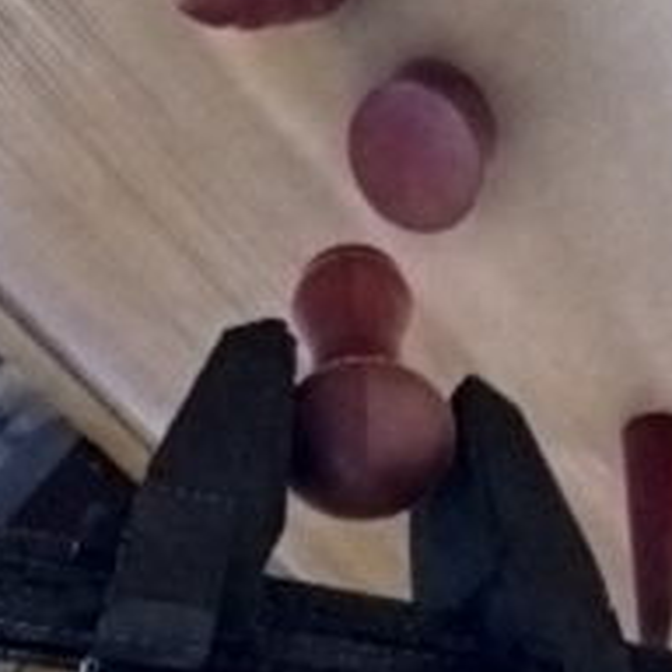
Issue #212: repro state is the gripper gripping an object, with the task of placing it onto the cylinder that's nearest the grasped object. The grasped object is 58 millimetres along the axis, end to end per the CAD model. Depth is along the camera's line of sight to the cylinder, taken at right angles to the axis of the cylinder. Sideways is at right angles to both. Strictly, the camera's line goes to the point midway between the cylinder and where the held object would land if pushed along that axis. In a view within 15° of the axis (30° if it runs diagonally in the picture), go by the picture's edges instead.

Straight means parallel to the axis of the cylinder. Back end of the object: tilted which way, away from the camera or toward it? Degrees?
Toward the camera, 20°

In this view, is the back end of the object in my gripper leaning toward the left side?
No

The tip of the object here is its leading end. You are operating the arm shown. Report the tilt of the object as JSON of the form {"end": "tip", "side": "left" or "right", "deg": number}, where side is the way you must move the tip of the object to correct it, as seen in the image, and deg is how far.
{"end": "tip", "side": "right", "deg": 18}

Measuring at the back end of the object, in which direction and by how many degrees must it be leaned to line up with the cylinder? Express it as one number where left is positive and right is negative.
+18°

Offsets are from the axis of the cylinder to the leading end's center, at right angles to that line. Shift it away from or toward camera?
Toward
